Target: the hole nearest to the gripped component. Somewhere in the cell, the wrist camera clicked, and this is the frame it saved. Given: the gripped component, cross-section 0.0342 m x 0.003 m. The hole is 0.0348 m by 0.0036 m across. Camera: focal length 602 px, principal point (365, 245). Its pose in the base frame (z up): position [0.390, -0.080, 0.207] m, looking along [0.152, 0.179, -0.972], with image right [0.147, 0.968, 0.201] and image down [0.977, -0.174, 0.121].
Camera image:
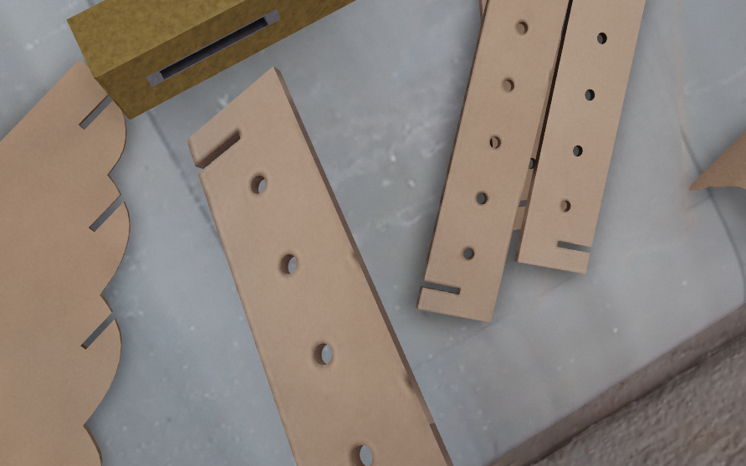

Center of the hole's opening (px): (214, 47)
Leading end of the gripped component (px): (231, 106)
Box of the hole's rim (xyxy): [158, 16, 268, 79]
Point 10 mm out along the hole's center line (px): (228, 70)
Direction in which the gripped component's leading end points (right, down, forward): [-0.38, -0.84, 0.38]
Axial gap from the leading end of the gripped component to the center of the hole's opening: 22.5 mm
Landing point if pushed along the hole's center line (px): (200, 52)
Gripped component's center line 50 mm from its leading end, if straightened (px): (314, 247)
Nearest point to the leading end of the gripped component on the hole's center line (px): (246, 100)
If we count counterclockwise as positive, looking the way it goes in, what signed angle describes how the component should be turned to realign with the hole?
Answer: -26°
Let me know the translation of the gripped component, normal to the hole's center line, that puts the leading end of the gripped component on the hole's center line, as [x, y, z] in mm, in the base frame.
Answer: [-1.1, 4.2, -0.5]
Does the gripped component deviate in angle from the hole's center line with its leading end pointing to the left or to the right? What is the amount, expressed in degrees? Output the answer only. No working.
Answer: Right, 7°
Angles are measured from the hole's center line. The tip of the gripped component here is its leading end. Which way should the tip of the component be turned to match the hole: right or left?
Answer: Left
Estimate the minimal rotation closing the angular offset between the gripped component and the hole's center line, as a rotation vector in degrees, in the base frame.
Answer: [-4, -2, 6]
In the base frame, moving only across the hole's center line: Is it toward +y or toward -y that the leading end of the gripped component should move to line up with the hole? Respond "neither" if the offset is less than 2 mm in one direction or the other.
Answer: +y
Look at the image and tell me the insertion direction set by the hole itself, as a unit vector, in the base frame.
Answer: [-0.78, -0.27, -0.56]
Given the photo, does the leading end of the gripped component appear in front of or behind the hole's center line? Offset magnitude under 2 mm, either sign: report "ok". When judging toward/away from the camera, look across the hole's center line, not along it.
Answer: ok
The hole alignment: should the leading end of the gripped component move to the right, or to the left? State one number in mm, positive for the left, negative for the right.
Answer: -4.3
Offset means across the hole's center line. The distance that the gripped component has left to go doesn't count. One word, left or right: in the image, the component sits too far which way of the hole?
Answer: left
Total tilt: 7°
